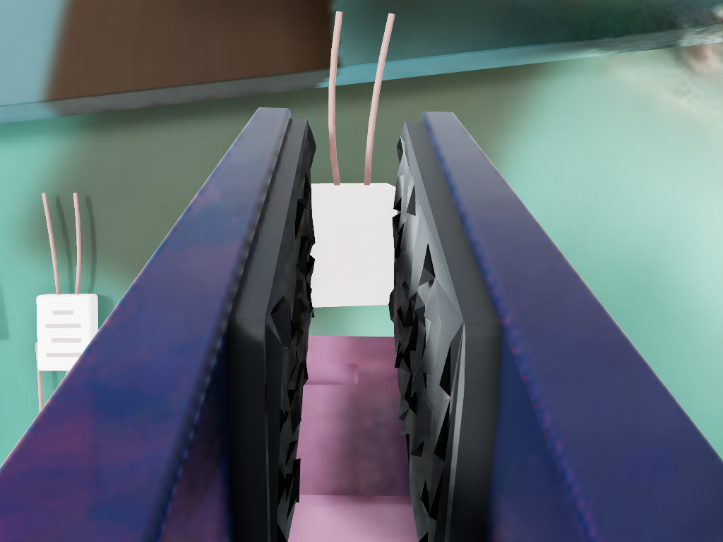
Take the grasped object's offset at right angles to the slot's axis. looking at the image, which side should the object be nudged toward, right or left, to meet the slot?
left

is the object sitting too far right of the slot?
yes

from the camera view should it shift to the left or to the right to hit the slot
to the left

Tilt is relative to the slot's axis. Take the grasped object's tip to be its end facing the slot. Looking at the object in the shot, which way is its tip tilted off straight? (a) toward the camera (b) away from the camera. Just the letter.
a

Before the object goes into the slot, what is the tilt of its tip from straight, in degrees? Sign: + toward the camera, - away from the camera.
+11°

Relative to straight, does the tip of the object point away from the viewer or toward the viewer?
toward
